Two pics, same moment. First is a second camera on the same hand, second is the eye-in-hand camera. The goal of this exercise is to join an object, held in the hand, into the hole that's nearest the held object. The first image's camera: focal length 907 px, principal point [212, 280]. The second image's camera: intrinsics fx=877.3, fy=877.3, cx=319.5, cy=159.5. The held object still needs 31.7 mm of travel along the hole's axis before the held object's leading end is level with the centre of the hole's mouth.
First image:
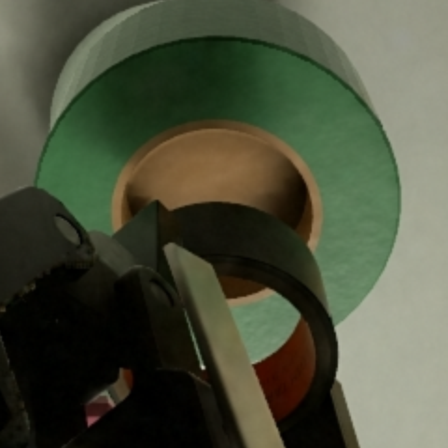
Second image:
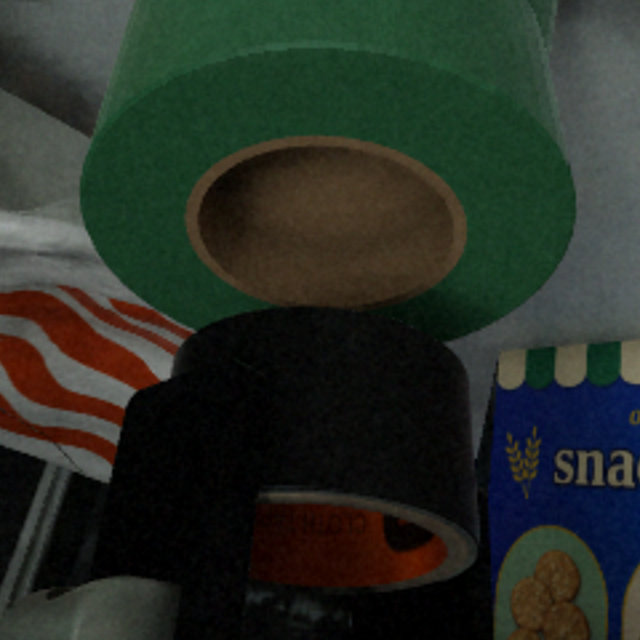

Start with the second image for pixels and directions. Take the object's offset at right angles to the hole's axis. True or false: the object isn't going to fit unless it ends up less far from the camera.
False
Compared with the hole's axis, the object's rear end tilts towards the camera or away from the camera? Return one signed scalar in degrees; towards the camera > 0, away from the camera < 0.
-3
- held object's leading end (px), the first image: [217, 298]
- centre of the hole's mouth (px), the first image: [217, 219]
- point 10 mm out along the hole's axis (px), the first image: [217, 238]
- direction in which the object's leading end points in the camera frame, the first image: [-0.01, -0.48, 0.88]
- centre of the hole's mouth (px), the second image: [325, 234]
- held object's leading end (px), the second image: [320, 380]
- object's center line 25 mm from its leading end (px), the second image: [312, 546]
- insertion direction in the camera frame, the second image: [0.04, -0.73, 0.68]
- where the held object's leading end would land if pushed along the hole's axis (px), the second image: [327, 224]
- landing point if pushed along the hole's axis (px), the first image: [216, 229]
